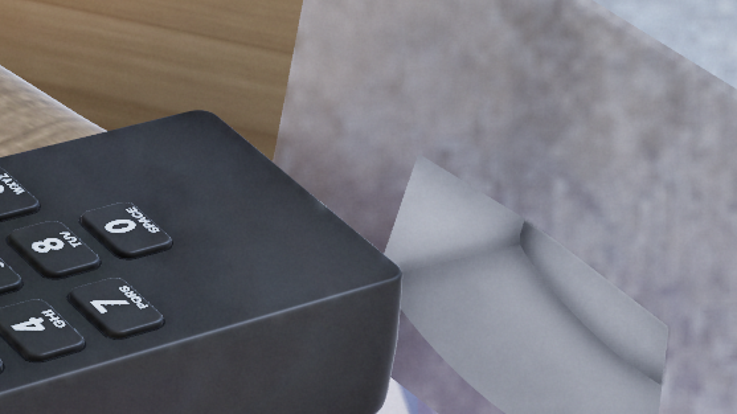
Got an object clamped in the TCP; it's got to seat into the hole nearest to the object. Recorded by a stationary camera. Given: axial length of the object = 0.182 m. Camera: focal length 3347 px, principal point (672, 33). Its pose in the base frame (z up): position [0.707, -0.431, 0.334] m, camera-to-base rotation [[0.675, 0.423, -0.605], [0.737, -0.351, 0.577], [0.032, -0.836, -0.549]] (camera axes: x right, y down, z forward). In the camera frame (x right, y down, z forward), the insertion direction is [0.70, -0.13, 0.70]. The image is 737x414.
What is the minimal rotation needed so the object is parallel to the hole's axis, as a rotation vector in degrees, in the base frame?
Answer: [-6, 1, 4]
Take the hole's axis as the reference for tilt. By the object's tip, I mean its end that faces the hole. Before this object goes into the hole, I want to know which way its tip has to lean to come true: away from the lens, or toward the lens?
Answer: Away from the lens
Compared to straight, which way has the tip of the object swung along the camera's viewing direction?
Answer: Toward the camera
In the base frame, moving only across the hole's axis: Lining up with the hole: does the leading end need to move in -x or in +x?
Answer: +x
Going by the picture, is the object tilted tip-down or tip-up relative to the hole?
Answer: tip-up
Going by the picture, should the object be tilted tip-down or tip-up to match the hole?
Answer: tip-down
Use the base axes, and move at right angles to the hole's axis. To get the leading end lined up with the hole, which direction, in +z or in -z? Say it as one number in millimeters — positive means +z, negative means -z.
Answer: 1.4
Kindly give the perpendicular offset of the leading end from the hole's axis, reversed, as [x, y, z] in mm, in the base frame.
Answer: [22.3, 0.4, 1.4]
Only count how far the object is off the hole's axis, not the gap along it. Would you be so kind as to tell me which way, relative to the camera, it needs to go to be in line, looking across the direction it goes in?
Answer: Toward the camera
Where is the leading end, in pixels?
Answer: (303, 264)
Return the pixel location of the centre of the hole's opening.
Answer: (520, 320)
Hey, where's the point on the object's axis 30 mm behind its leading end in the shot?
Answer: (79, 326)
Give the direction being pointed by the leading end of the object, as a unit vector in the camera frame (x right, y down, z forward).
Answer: [0.77, -0.19, 0.61]
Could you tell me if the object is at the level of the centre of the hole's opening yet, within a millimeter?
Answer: no
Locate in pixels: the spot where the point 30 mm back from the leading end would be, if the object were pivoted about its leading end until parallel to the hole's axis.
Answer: (92, 312)
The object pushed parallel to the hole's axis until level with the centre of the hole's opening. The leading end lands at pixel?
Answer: (398, 243)
